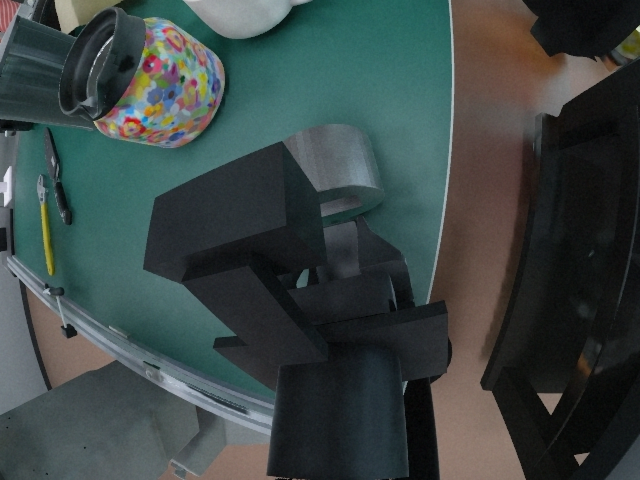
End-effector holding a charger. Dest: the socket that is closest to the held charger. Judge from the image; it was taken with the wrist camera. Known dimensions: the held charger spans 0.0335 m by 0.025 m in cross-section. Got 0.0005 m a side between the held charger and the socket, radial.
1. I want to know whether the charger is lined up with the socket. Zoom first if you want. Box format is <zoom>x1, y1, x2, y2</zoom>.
<zoom>280, 180, 410, 310</zoom>
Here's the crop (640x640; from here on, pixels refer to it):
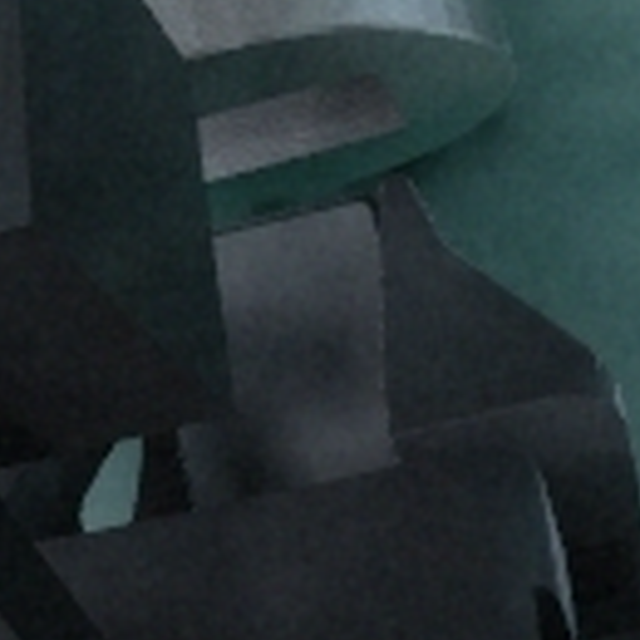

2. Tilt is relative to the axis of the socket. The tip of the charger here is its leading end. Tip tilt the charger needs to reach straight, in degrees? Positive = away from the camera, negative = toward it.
+10.0°

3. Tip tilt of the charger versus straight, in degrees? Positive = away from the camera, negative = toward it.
-10.0°

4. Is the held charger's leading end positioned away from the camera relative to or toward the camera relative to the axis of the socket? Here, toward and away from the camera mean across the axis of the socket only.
Away

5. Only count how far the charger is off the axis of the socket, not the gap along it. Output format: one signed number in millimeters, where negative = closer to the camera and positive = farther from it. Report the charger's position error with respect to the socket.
14.3

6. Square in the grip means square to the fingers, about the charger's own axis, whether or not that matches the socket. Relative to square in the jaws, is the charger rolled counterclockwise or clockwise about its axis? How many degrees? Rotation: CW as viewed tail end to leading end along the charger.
Counterclockwise, 0.3 degrees

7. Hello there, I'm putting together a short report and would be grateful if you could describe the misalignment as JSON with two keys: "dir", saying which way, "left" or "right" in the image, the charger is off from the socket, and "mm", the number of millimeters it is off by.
{"dir": "left", "mm": 1.9}

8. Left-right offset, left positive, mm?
1.9 mm

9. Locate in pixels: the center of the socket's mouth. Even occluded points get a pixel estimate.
(267, 134)

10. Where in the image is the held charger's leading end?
(270, 221)

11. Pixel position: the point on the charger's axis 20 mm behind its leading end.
(302, 362)

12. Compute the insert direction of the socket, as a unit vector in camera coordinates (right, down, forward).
[-0.18, -0.96, 0.20]

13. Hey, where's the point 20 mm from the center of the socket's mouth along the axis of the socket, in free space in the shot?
(297, 283)

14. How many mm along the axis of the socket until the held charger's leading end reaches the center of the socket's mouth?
7.8 mm

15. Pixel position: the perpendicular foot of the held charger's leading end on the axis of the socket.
(278, 191)

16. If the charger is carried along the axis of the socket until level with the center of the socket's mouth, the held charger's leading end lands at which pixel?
(259, 168)

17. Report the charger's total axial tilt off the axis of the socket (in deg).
10.1 degrees
